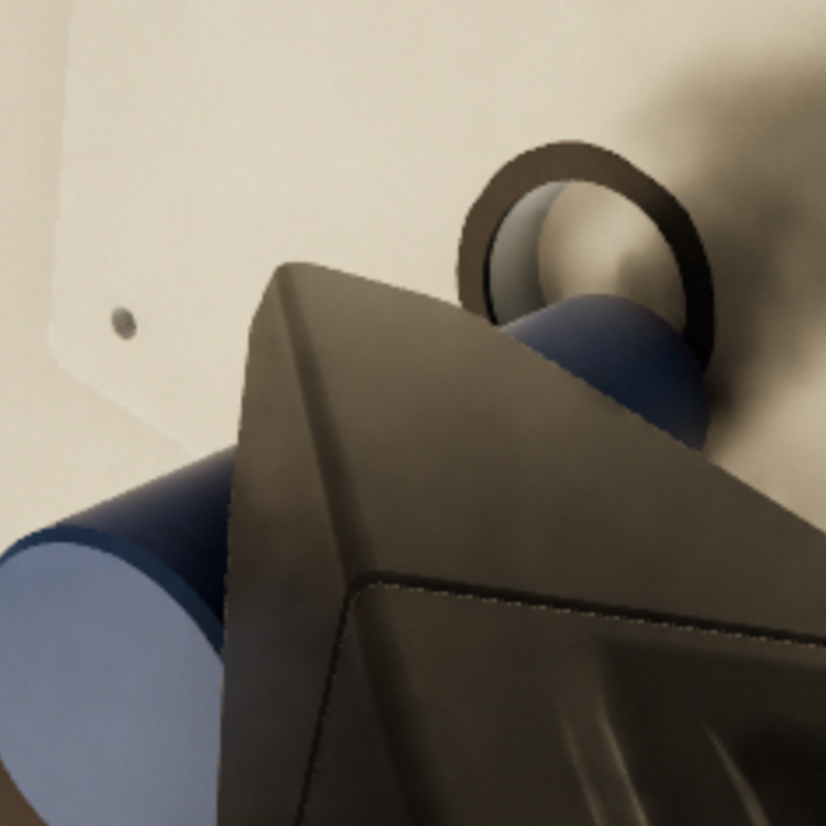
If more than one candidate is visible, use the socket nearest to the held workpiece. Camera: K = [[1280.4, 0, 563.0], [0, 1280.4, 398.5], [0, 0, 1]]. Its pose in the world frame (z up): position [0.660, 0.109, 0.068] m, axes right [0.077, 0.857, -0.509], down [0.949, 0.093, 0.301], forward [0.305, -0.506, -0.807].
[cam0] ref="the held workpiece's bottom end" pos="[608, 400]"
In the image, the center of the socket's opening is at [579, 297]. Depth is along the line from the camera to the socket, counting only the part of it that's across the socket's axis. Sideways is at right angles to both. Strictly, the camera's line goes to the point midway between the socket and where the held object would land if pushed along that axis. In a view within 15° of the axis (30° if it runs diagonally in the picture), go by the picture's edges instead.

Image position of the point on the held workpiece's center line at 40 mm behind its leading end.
[252, 625]

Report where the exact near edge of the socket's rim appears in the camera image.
[669, 244]

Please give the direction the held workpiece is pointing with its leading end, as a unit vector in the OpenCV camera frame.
[0.44, -0.26, 0.86]

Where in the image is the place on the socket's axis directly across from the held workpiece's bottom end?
[569, 302]

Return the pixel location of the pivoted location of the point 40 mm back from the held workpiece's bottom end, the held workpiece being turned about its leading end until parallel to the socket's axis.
[206, 652]

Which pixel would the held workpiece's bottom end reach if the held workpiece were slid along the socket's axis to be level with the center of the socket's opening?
[618, 394]

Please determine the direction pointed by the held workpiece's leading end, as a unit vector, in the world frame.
[0.05, -0.08, -1.00]

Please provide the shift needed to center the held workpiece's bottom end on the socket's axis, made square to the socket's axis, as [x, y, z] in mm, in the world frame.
[-7.2, -2.7, 0.0]

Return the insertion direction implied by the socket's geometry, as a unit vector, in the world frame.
[0.00, 0.00, -1.00]

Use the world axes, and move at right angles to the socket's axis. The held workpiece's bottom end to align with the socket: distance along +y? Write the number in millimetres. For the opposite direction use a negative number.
-2.7

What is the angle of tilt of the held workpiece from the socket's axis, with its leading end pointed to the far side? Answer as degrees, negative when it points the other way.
+5

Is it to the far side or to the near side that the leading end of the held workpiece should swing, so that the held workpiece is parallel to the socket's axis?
near side
